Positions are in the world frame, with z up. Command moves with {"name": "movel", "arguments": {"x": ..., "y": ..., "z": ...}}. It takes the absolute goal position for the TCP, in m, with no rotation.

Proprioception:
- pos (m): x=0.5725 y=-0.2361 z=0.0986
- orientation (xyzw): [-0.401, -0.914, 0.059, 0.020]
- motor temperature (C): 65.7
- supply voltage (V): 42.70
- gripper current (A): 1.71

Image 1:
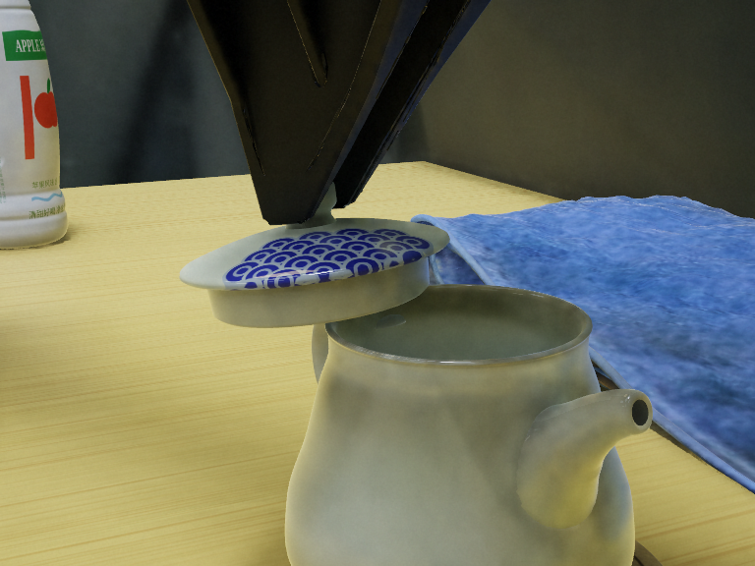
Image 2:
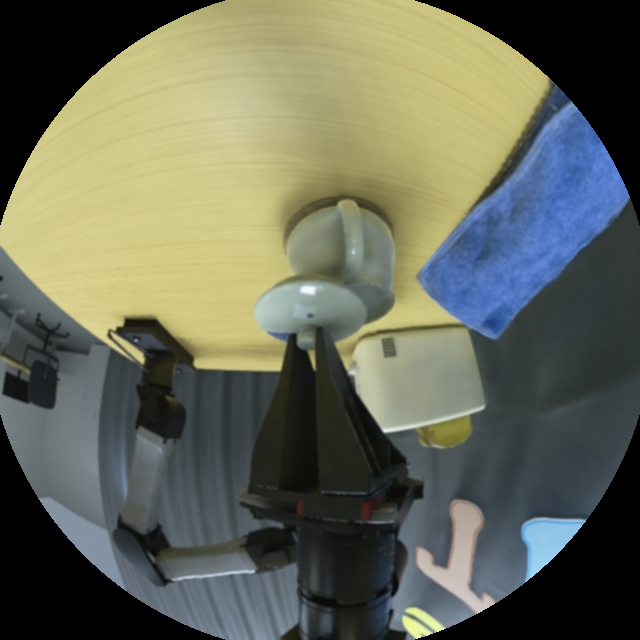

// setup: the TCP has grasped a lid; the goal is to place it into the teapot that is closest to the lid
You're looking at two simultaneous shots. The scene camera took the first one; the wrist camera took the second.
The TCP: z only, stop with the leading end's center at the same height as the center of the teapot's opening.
{"name": "movel", "arguments": {"x": 0.5725, "y": -0.2361, "z": 0.0941}}
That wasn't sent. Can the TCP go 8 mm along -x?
{"name": "movel", "arguments": {"x": 0.5645, "y": -0.2361, "z": 0.0986}}
